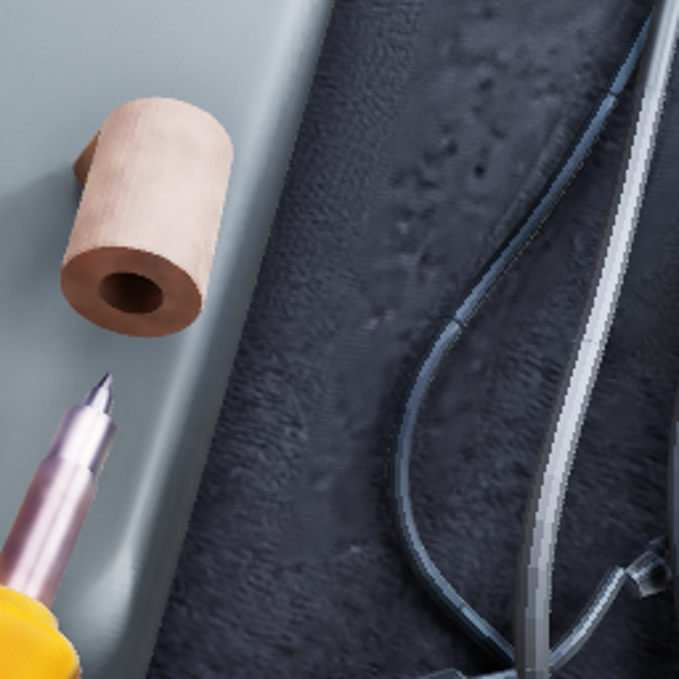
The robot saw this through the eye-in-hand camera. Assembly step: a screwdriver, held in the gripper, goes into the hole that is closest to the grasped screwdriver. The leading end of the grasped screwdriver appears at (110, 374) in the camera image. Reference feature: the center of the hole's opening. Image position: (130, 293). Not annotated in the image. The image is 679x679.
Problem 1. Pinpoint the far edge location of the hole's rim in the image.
(125, 312)

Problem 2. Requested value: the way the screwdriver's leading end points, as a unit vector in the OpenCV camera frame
[0.33, -0.72, 0.60]

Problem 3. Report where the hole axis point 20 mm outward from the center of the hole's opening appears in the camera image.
(102, 410)

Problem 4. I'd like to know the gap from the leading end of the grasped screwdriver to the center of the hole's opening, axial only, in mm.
16.5 mm

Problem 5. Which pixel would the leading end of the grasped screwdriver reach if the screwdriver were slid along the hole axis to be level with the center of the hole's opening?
(133, 278)

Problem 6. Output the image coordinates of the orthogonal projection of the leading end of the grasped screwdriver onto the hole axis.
(107, 388)

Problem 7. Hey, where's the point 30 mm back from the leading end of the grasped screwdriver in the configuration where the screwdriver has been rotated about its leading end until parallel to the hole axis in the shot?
(59, 580)

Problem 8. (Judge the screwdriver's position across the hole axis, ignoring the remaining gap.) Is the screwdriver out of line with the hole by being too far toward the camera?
Yes

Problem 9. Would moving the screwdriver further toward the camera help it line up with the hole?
No

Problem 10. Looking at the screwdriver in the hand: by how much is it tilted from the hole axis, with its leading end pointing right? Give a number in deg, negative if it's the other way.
7
